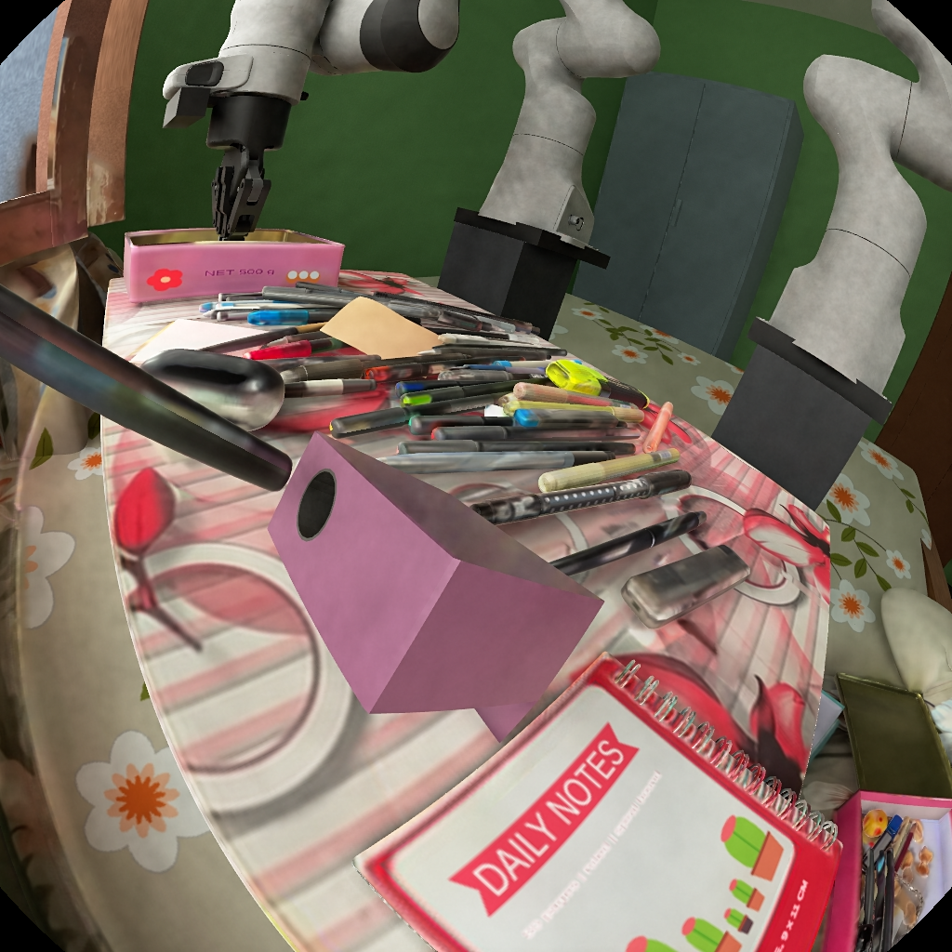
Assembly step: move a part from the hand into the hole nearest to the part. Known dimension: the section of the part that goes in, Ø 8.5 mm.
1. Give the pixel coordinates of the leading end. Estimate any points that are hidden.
(285, 476)
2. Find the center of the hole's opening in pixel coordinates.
(315, 504)
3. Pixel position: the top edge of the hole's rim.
(327, 471)
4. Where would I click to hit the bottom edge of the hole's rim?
(303, 537)
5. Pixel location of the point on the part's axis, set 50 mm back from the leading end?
(35, 342)
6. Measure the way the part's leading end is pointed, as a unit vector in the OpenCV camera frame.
[0.61, 0.39, 0.69]
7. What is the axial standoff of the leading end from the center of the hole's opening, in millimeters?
8.3 mm
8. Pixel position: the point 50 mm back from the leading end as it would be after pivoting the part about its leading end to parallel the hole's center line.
(28, 359)
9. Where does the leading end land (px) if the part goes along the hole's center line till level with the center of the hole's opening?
(322, 491)
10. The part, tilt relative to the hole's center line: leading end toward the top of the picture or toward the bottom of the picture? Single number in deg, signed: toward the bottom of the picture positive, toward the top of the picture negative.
3
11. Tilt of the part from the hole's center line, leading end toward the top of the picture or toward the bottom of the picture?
down
